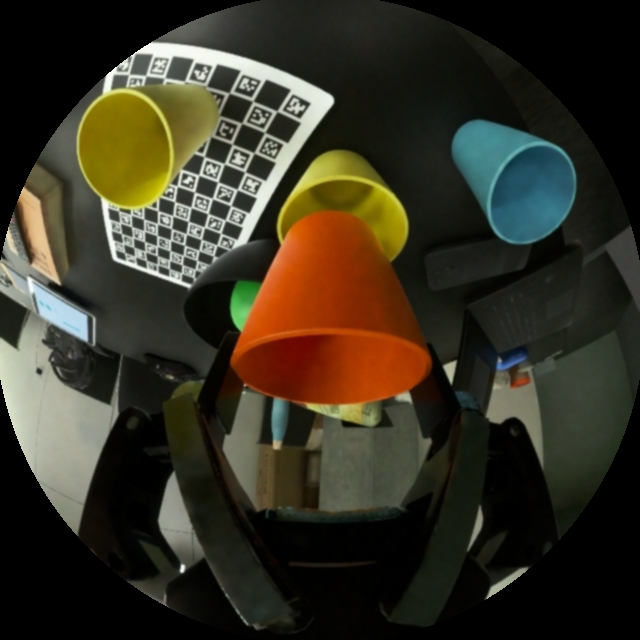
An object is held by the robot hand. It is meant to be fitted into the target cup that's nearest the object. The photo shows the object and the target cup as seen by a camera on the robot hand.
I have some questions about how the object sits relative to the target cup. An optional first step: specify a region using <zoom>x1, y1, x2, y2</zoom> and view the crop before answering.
<zoom>130, 90, 480, 440</zoom>
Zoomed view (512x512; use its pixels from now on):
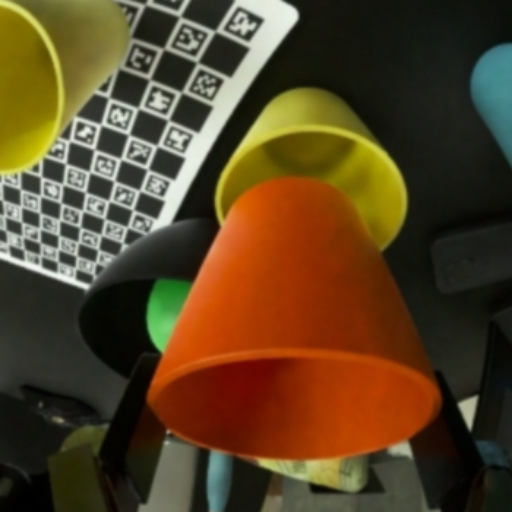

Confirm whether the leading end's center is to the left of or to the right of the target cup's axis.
Left

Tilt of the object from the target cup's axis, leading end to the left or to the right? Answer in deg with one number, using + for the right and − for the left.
-1
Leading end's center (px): [294, 236]
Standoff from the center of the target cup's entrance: 4.3 mm
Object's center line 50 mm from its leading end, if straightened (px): [291, 342]

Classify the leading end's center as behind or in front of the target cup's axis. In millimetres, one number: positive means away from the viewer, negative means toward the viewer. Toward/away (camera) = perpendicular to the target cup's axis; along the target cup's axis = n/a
8.9

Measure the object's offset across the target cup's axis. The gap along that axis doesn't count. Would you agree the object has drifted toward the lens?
No

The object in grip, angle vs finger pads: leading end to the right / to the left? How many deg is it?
0°
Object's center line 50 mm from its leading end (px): [294, 335]
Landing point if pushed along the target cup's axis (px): [294, 229]
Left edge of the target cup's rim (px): [222, 215]
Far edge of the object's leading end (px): [295, 283]

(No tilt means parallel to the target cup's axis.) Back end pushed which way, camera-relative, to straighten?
Away from the camera.

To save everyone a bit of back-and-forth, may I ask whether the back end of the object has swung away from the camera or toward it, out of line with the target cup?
Toward
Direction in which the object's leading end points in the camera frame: [0.03, -0.82, 0.57]
